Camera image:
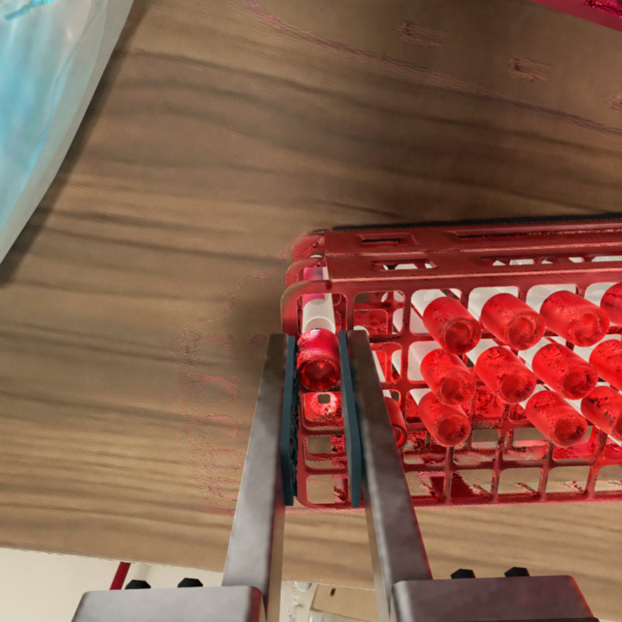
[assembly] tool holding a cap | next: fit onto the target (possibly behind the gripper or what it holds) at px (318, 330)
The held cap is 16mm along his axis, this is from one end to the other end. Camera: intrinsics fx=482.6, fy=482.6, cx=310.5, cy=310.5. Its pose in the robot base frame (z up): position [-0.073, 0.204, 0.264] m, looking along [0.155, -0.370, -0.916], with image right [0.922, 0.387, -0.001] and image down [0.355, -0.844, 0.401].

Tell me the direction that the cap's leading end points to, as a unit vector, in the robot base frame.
[-0.04, 0.07, -1.00]
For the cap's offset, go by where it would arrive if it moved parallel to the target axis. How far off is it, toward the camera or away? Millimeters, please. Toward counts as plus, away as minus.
-5 mm
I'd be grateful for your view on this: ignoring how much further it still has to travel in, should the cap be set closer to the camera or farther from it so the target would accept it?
closer
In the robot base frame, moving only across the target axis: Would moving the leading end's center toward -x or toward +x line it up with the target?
-x
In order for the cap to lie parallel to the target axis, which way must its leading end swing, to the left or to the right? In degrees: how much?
0°
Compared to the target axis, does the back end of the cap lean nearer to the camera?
No
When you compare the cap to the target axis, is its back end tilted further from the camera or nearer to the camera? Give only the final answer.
Further
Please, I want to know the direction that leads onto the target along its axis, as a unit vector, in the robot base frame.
[0.00, 0.00, -1.00]
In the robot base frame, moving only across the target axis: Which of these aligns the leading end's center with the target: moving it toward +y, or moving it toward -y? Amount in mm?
+y, 5 mm
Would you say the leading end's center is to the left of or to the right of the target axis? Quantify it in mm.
0 mm
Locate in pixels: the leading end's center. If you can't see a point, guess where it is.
(318, 345)
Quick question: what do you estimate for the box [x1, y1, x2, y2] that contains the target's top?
[302, 315, 335, 345]
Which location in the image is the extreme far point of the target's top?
(319, 345)
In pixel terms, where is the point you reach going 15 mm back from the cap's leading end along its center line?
(319, 372)
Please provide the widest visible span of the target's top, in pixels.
34 px
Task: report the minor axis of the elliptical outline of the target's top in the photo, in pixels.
30 px
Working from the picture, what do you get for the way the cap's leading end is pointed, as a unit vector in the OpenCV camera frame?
[-0.01, -0.48, 0.88]
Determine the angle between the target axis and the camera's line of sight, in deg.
26°
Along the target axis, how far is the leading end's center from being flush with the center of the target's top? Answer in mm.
2 mm
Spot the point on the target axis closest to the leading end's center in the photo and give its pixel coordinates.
(318, 332)
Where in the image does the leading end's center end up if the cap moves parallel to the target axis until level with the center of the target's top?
(318, 343)
